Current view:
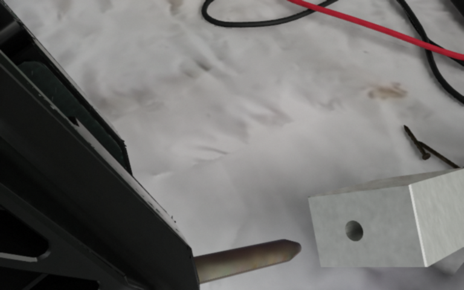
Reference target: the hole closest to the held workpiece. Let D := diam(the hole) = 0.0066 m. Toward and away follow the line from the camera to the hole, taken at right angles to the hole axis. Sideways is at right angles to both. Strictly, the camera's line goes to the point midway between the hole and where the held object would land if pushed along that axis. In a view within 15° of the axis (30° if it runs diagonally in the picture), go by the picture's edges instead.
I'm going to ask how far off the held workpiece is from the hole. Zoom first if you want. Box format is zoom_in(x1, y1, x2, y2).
zoom_in(150, 40, 400, 290)
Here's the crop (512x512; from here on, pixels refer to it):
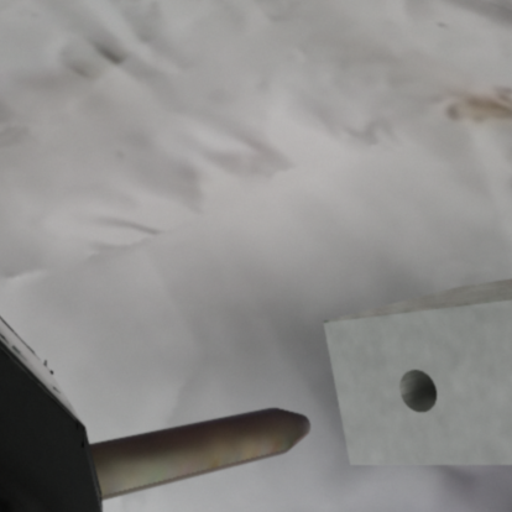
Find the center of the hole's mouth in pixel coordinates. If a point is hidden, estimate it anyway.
(418, 391)
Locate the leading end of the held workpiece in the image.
(301, 425)
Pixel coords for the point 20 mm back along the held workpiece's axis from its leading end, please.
(201, 447)
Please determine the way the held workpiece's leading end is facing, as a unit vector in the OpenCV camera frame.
[0.68, 0.02, 0.74]
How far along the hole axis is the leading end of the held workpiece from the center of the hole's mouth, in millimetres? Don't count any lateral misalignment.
33 mm
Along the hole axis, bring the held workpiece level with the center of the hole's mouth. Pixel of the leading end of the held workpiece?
(434, 378)
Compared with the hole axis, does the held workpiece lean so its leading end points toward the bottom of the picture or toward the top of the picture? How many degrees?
4° down
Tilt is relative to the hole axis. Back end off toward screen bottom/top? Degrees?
Toward screen top, 4°
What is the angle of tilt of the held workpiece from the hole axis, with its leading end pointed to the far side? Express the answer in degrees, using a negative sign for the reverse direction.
5
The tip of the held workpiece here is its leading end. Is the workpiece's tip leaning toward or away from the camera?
It's leaning away from the camera.
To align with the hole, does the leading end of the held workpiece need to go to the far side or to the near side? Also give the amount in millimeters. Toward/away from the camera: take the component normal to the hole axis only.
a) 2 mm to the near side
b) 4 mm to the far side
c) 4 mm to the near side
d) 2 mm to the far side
b
